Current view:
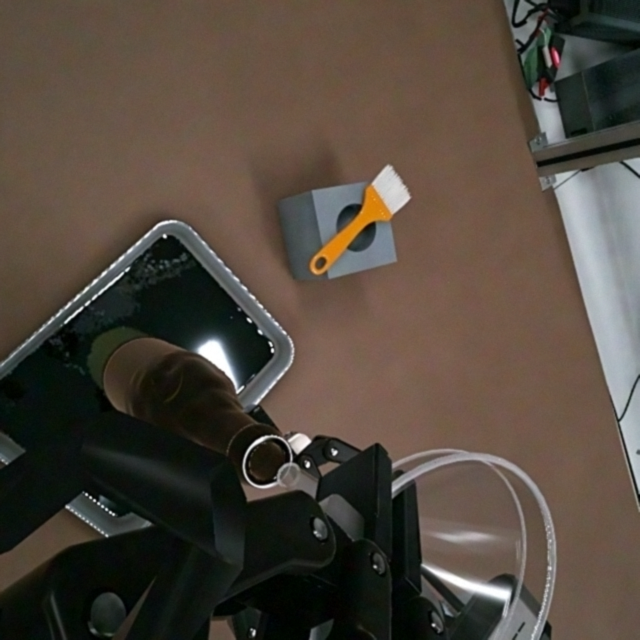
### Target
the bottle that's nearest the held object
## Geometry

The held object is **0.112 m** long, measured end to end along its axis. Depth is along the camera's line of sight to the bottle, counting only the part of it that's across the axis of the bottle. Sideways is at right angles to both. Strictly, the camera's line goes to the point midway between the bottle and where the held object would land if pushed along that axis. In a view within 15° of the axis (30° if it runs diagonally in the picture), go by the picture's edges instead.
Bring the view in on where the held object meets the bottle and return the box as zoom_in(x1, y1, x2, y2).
zoom_in(200, 420, 320, 540)
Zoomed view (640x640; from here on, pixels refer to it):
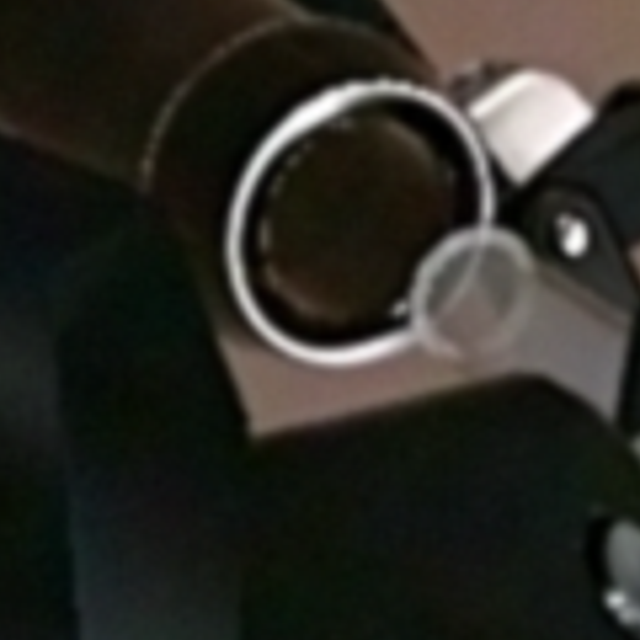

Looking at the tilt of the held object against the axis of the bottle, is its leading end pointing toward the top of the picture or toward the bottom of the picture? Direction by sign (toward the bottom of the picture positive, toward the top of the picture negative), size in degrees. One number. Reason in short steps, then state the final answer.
Leading end at (470, 290)
20 mm back along its center line: (569, 381)
If it were straight, that would be at (576, 365)
The difference has a component of 16.6 px toward the bottom of the picture
At about 12.35 px/mm, that's 16.6 / 12.35 = 1.3 mm
Its rear end leans asin(1.3 / 20) = 4° that way, so its leading end points toward the top of the picture
=> -4

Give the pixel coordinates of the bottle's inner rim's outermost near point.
(287, 170)

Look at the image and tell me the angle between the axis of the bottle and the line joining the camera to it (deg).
30

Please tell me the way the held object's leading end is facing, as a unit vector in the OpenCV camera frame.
[-0.47, -0.12, 0.87]

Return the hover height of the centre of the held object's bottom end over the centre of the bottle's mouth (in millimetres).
22.3

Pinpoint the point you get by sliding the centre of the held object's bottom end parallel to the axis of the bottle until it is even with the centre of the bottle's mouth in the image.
(368, 218)
